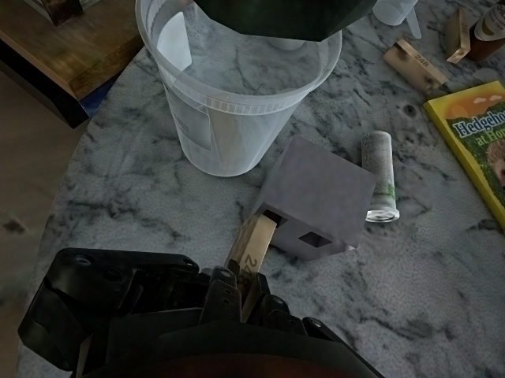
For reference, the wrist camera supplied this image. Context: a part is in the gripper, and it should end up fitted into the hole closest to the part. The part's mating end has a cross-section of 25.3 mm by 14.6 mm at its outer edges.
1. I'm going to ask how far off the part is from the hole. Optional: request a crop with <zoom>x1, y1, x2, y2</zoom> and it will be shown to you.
<zoom>210, 190, 310, 290</zoom>
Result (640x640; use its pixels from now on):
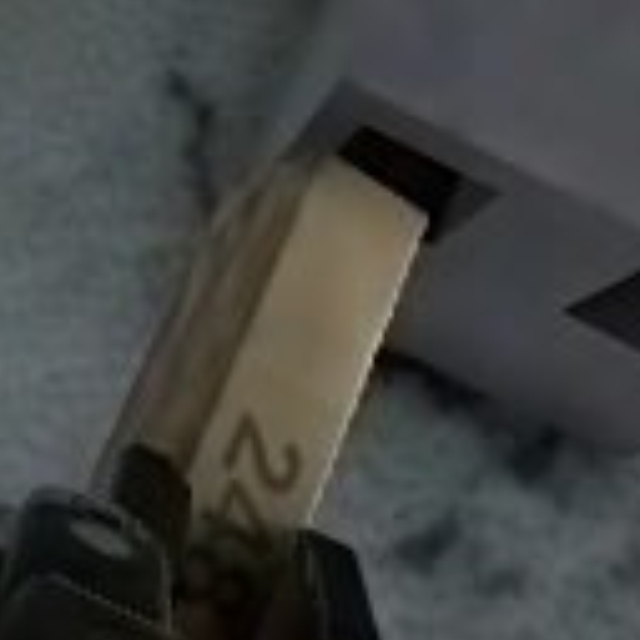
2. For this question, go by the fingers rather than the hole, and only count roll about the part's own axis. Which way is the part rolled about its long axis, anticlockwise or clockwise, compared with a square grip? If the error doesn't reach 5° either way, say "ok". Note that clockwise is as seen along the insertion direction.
clockwise
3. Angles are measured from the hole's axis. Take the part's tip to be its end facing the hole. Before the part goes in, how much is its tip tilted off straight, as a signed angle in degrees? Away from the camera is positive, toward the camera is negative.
+6°
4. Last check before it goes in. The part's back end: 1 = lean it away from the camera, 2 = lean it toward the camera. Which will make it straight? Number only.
1
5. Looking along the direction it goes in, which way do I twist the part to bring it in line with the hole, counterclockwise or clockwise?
Twist it 15° counterclockwise.
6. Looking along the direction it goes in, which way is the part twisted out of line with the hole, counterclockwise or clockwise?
It's twisted 15° clockwise out of line.
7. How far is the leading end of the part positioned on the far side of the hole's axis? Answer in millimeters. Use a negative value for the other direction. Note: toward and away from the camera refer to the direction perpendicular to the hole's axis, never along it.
-0.5
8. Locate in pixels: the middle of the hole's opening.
(399, 188)
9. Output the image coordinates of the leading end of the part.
(321, 202)
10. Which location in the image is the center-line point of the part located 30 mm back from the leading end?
(209, 454)
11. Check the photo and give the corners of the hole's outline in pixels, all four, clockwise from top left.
(363, 122), (503, 193), (431, 246), (307, 184)
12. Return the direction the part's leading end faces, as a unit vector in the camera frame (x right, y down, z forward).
[0.39, -0.79, 0.48]
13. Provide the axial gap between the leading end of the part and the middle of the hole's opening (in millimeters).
5.3 mm
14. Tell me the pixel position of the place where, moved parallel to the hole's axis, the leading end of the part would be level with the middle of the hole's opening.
(340, 160)
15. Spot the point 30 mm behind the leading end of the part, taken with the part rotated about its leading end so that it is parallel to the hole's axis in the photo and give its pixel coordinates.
(205, 459)
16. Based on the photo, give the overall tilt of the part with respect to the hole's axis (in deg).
6°
